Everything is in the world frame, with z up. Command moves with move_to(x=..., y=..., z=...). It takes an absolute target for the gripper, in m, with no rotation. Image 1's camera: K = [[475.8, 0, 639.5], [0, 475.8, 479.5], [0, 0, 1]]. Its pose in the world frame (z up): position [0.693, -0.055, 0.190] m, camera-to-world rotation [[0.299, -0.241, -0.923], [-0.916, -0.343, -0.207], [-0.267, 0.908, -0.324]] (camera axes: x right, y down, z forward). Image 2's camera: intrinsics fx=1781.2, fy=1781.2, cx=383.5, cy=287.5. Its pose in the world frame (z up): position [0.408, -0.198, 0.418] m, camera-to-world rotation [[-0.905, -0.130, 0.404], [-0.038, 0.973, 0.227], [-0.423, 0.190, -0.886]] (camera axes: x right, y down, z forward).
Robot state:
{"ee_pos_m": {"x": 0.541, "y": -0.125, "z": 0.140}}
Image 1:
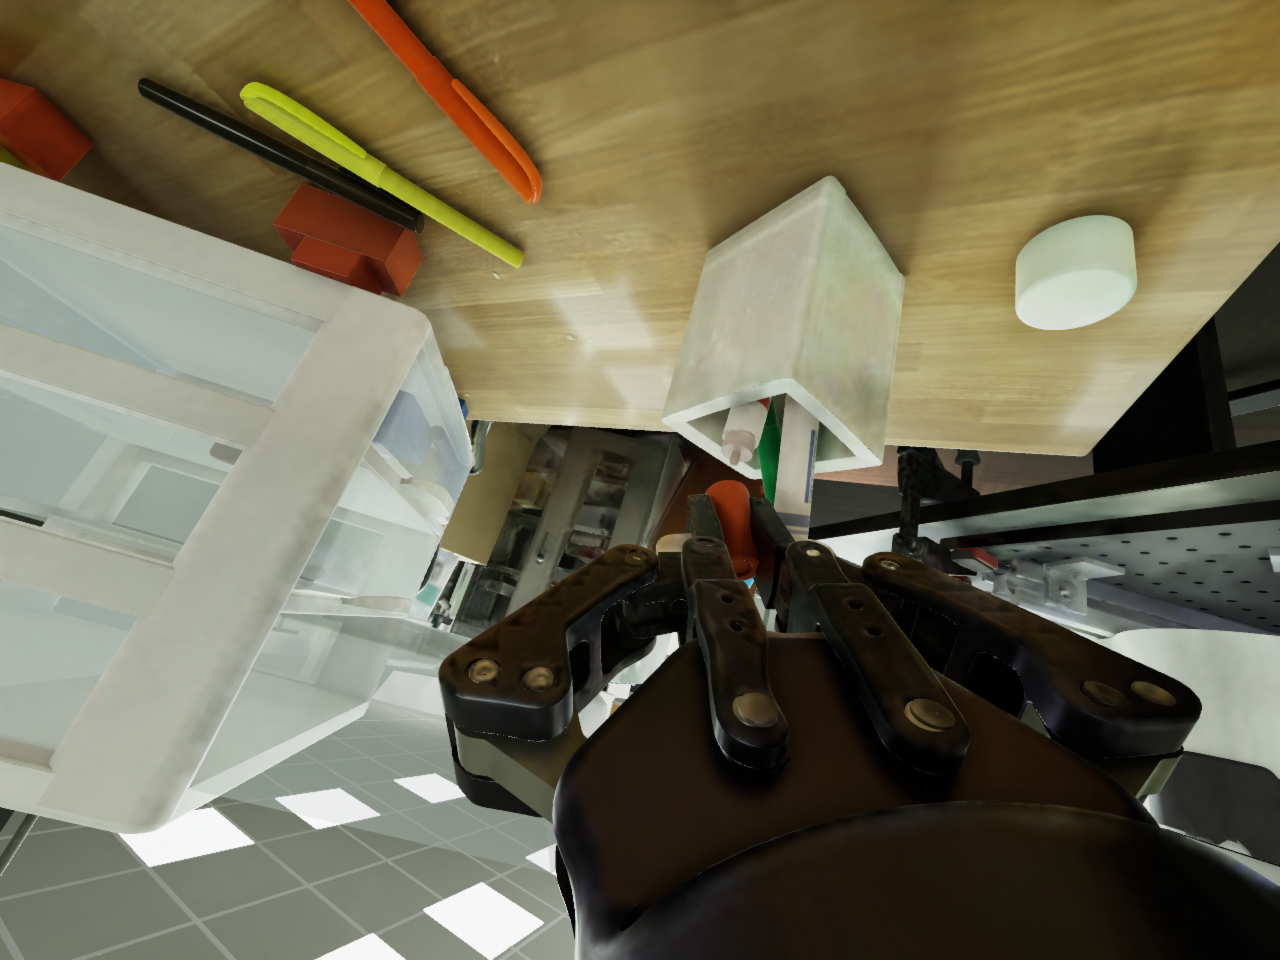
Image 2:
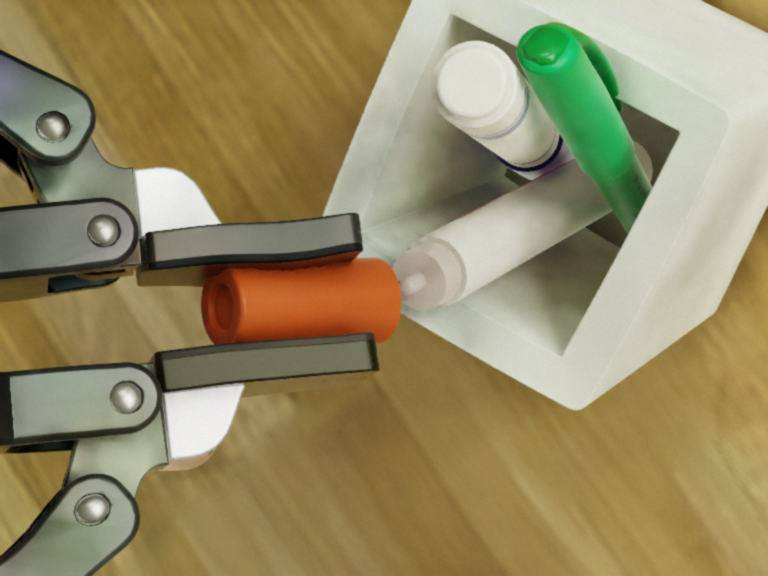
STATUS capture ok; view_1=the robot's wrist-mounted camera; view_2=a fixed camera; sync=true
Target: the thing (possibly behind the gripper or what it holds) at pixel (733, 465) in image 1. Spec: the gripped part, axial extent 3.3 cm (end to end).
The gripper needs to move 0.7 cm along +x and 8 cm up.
move_to(x=0.548, y=-0.125, z=0.220)
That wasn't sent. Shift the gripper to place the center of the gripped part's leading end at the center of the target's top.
move_to(x=0.541, y=-0.125, z=0.128)
